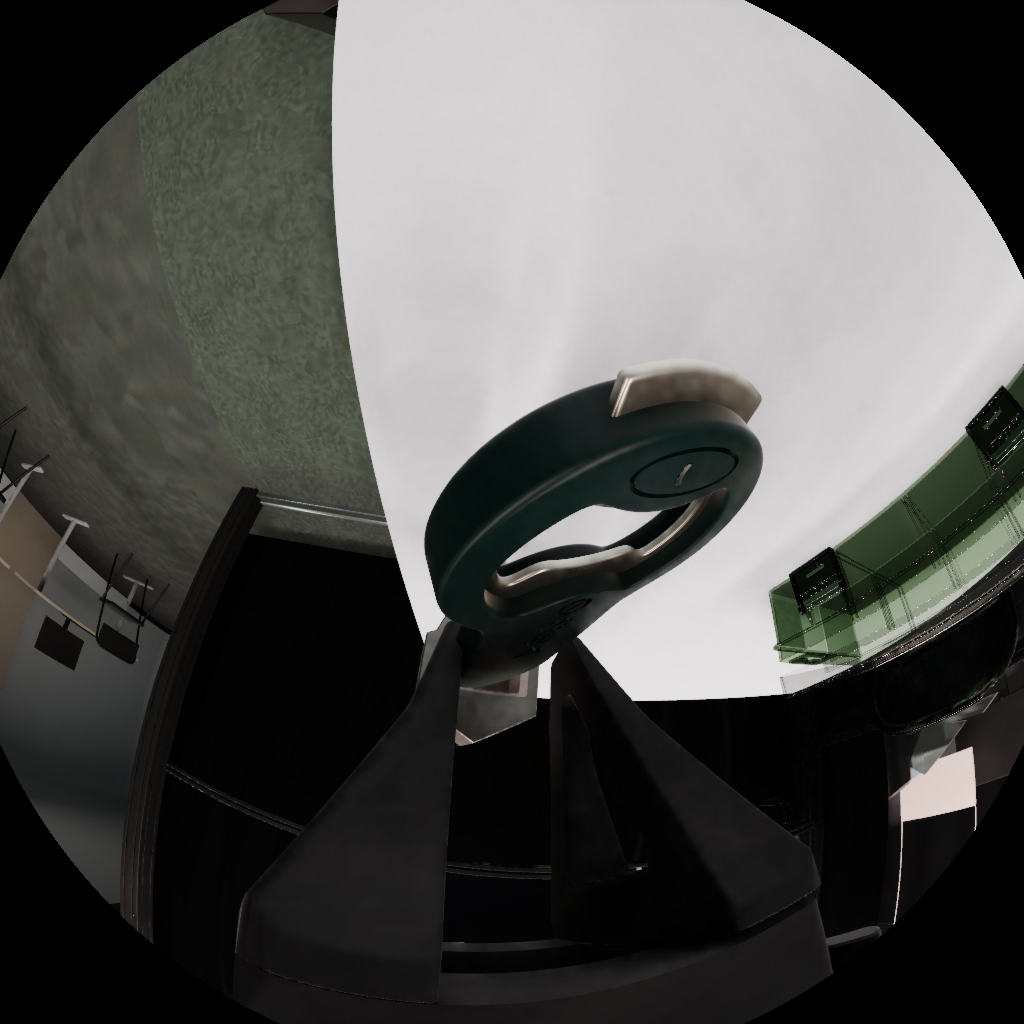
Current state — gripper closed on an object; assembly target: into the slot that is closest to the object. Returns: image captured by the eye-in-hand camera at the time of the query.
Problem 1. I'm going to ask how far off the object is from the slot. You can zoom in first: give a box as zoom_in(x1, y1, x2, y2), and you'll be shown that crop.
zoom_in(370, 440, 690, 760)
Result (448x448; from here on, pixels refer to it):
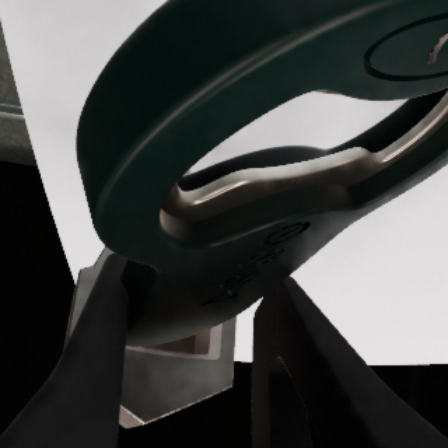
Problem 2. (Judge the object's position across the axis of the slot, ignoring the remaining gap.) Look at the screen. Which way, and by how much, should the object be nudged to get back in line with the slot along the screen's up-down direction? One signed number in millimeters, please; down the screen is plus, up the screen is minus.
-1.7 mm
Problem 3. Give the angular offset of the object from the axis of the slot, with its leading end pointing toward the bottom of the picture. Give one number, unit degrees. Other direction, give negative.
1.0
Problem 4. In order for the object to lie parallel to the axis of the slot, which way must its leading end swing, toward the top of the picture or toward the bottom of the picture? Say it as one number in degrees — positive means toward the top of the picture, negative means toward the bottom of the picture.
1.0
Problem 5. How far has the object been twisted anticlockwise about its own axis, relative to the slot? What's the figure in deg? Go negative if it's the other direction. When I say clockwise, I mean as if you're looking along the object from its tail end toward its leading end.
23.7
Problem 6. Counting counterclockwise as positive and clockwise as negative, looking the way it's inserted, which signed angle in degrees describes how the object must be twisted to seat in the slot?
-23.7°
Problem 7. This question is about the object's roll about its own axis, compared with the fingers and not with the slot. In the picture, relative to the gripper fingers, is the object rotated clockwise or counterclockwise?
It's rotated counterclockwise.
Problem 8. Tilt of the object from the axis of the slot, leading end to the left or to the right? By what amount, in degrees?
0.7 degrees right
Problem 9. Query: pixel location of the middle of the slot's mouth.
(155, 329)
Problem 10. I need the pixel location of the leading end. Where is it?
(166, 321)
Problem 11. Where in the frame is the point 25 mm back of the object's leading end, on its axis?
(197, 285)
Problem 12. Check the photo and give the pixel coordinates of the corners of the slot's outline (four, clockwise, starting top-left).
(102, 299), (211, 318), (208, 357), (96, 339)
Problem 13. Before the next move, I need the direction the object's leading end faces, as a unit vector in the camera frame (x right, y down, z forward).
[-0.26, 0.60, 0.76]
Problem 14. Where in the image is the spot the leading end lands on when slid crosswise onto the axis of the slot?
(169, 314)
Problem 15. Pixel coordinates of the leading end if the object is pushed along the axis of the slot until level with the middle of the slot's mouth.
(152, 336)
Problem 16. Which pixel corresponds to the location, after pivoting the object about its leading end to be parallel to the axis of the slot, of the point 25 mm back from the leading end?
(199, 288)
